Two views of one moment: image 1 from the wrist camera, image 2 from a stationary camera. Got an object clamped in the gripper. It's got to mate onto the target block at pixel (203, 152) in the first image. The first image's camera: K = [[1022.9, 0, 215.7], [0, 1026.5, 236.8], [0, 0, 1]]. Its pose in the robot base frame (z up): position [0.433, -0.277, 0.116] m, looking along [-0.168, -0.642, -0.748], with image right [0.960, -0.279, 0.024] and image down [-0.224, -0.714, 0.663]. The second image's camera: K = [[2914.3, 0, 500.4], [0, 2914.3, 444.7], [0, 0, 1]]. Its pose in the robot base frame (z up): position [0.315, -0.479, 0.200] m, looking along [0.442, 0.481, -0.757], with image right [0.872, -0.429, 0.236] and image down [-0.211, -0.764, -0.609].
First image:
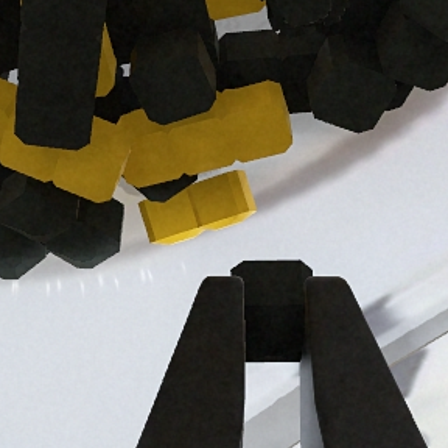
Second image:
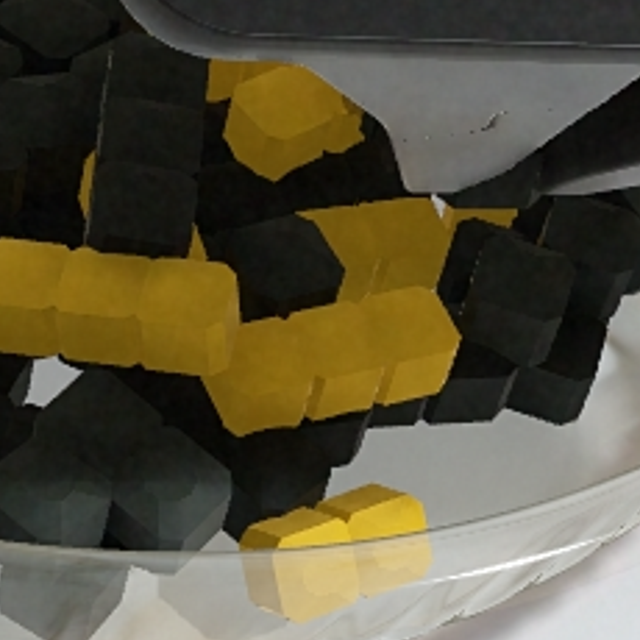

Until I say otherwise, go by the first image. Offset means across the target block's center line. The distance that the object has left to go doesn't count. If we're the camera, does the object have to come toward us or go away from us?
toward us
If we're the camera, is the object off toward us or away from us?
away from us
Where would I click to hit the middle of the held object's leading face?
(270, 289)
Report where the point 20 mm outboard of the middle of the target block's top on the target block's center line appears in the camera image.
(206, 266)
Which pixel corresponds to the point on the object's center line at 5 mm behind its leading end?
(272, 324)
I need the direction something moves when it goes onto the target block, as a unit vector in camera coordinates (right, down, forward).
[-0.02, -0.66, 0.75]
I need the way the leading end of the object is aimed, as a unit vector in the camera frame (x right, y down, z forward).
[0.00, -0.67, 0.74]
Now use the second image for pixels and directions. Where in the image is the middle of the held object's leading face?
(481, 169)
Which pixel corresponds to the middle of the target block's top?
(340, 331)
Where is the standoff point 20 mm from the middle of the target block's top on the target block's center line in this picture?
(389, 169)
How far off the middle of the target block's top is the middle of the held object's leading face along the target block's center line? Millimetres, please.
22.1 mm
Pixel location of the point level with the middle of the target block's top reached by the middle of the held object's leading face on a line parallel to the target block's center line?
(420, 347)
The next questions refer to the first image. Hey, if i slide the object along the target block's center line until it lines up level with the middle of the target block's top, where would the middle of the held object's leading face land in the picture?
(259, 161)
